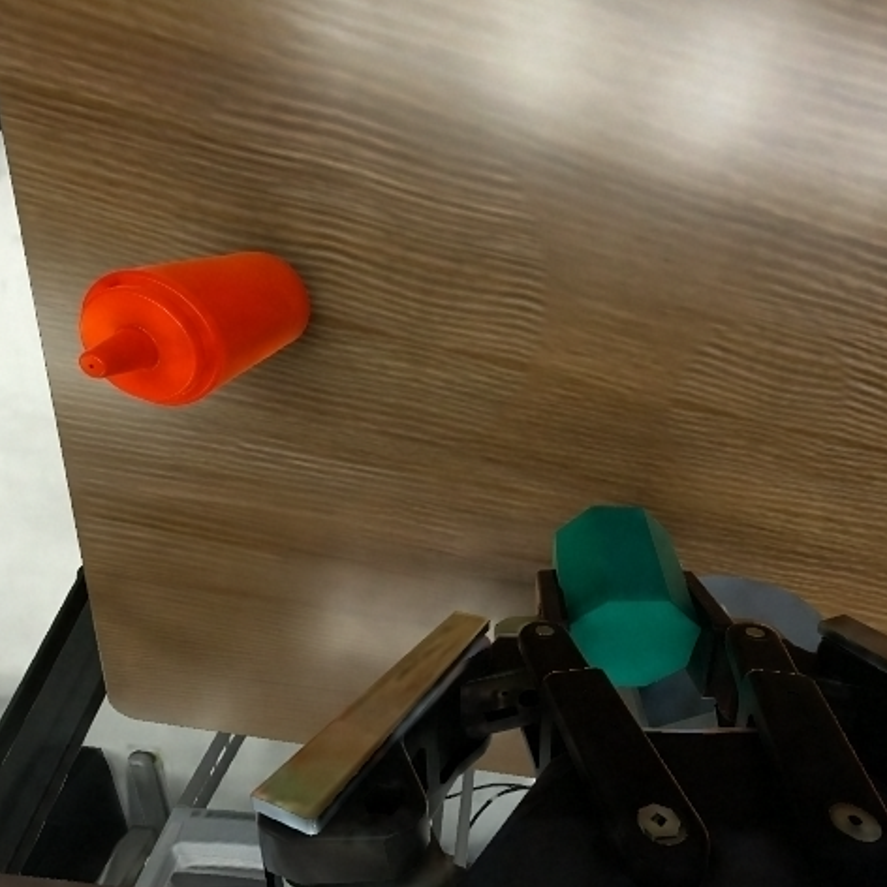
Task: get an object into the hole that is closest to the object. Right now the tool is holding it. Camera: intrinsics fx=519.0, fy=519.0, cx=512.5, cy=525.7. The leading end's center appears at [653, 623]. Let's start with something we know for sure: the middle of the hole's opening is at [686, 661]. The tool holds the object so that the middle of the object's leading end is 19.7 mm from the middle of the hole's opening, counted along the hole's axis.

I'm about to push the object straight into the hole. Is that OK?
Not yet. Swing the object's back end 21° right and 9° away from the camera, pivoting on its leading end. Twist it 7° counterclockwise, as seen from its back end. Shift the object 5.8 mm right. Then guide it straight in.

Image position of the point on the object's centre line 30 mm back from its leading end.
[594, 574]

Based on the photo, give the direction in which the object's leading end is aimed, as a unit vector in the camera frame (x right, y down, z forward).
[0.70, 0.56, 0.45]

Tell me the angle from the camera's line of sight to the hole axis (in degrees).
45°

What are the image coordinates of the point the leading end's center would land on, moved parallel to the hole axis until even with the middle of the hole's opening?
[669, 665]

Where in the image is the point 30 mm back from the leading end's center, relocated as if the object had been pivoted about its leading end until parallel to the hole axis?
[624, 549]
